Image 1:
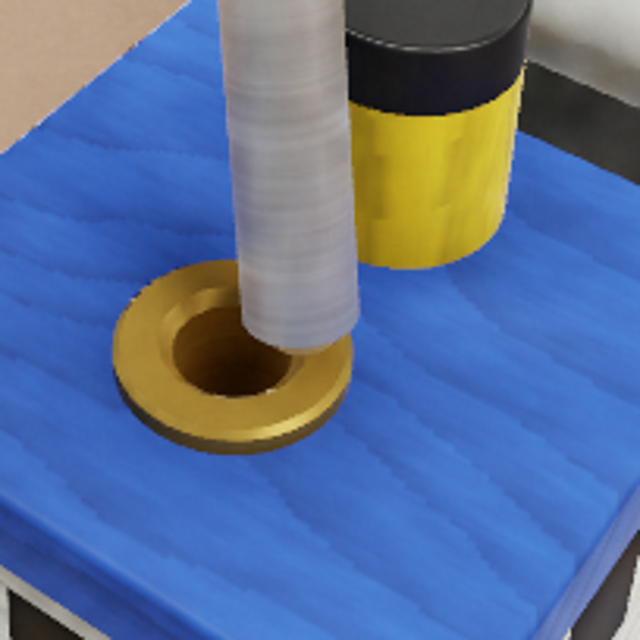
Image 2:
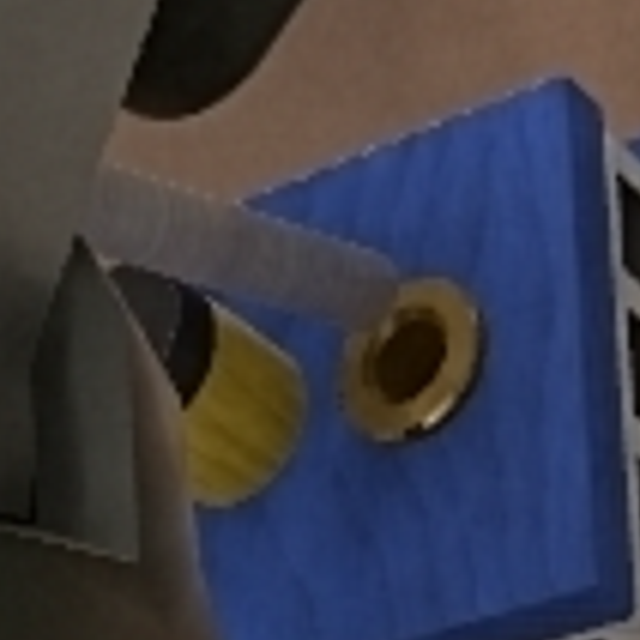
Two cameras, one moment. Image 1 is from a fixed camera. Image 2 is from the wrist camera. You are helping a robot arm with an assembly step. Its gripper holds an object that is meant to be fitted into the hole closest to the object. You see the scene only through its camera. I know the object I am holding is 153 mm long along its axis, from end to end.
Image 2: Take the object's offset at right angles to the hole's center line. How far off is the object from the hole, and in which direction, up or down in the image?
3.1 mm up
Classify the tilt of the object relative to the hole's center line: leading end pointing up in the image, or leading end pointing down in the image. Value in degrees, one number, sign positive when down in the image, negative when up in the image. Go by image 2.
-14
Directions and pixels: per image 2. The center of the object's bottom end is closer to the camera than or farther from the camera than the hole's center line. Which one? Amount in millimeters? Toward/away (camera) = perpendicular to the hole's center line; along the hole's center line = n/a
farther, 4.3 mm
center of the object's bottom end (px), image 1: (302, 336)
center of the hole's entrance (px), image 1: (232, 341)
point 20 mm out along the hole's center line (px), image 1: (241, 125)
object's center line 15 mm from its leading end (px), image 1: (289, 143)
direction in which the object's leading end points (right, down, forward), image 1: [0.07, 0.92, 0.37]
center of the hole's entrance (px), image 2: (404, 354)
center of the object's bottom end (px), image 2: (380, 296)
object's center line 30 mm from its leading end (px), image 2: (166, 228)
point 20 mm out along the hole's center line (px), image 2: (285, 263)
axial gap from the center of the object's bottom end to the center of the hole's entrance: 3.2 mm
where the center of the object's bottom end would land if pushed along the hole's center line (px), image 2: (398, 310)
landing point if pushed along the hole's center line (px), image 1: (300, 368)
